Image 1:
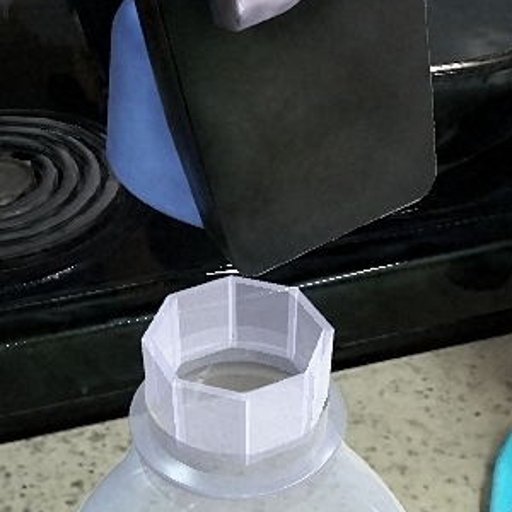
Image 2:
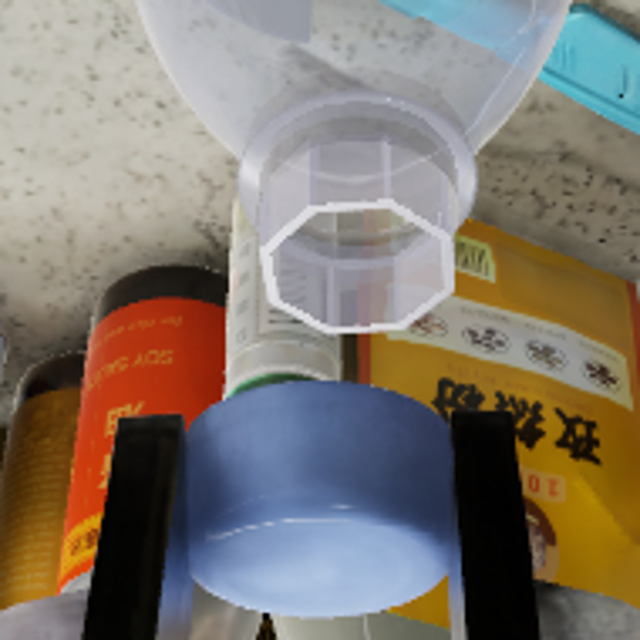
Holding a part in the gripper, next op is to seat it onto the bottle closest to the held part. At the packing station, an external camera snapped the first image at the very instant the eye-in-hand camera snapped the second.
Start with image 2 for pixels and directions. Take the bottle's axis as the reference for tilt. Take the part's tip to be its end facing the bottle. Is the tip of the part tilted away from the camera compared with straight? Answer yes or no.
no
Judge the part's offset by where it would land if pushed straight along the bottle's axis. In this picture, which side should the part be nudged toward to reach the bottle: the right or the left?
It should be nudged toward the right.
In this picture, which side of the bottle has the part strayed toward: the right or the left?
It has strayed toward the left.
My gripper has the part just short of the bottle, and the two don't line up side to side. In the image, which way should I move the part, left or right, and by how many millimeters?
Right, 5 mm
